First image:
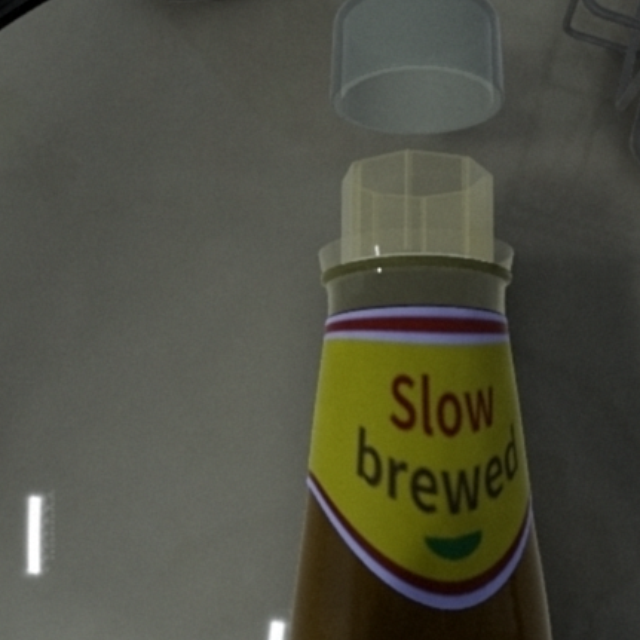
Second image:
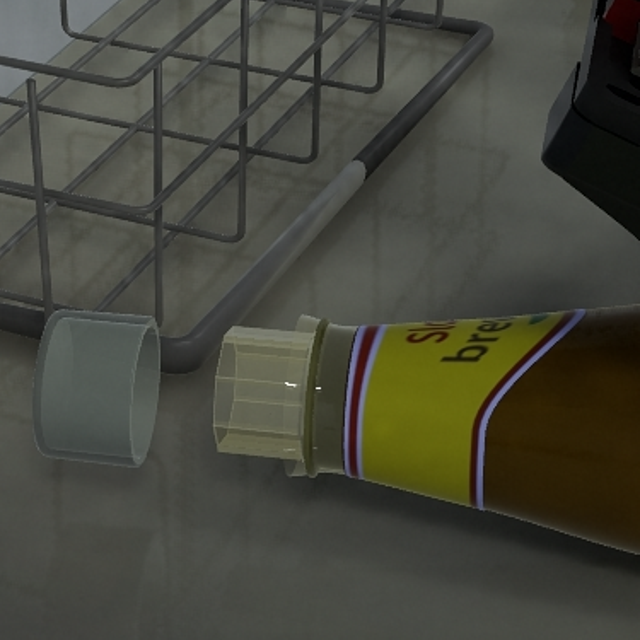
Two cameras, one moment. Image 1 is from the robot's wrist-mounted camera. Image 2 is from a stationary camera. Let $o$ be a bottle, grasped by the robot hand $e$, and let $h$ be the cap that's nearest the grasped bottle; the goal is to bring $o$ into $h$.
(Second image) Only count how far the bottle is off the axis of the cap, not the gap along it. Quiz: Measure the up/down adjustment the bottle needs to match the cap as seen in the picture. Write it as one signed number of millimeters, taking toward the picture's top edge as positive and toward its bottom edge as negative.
-2.4 mm
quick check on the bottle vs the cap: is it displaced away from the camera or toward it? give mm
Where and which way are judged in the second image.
toward the camera, 1.7 mm
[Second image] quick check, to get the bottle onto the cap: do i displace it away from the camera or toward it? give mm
away from the camera, 1.7 mm
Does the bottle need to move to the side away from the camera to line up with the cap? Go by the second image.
Yes
